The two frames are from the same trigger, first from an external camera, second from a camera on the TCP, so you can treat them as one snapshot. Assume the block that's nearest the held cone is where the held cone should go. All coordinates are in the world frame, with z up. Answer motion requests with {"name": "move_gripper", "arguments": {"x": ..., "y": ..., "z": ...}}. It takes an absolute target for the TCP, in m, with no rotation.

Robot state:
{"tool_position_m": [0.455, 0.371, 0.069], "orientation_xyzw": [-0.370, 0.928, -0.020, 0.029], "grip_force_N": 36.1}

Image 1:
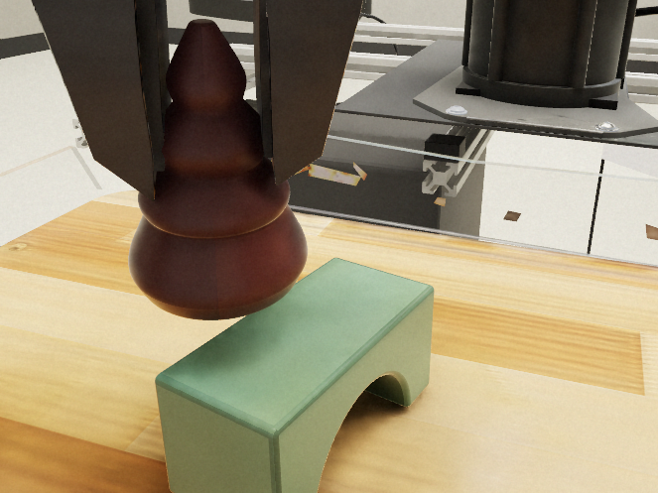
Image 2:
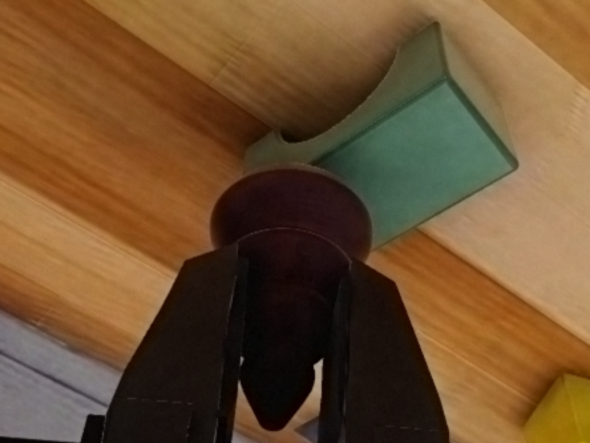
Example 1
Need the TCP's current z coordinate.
0.069 m

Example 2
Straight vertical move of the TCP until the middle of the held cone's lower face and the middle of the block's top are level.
{"name": "move_gripper", "arguments": {"x": 0.455, "y": 0.371, "z": 0.056}}

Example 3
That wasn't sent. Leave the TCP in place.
{"name": "move_gripper", "arguments": {"x": 0.455, "y": 0.371, "z": 0.069}}
